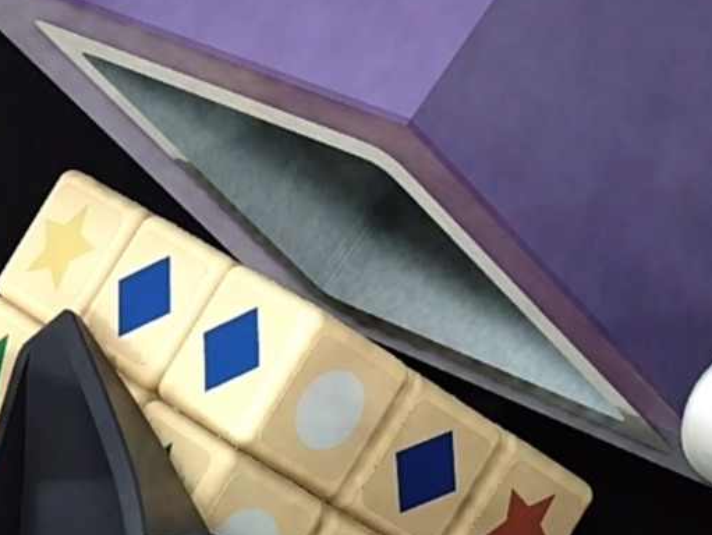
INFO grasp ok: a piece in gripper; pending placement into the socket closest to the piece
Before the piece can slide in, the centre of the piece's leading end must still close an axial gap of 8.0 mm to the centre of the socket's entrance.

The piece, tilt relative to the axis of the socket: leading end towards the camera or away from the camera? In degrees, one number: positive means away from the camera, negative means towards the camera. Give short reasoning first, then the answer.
If it were straight, the piece would be seen about 80° from end-on
It's seen about 89° from end-on
Its back end leans 89 - 80 = 9° away from the camera, so its leading end points towards the camera
So: -9
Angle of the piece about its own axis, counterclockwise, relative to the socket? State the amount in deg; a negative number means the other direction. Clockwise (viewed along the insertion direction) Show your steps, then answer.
Across its leading end, its midline runs from [187, 229] to [467, 408]
Matched to the socket, that would run from [191, 231] to [463, 406]
So it's rolled about 2° counterclockwise
So: 2
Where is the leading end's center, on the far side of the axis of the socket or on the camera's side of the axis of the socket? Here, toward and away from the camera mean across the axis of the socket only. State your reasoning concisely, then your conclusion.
Leading end at [333, 322], socket at [351, 235]
Gap along the axis ≈ 8.0 mm
Pushed straight in, it lands at [367, 272]
Its miss has a component of 20.6 px away from the camera
Scale that way ≈ 1.59 px/mm
Offset = 20.6 / 1.59 = 13.0 mm
So: Far side
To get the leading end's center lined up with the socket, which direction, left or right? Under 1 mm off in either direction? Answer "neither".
Left
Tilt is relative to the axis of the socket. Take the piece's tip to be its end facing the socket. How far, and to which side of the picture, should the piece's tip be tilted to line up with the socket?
3° to the right
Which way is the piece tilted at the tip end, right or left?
Left
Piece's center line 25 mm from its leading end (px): [230, 489]
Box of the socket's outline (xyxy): [73, 47, 632, 425]
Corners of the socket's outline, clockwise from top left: [73, 47], [382, 165], [632, 425], [325, 294]
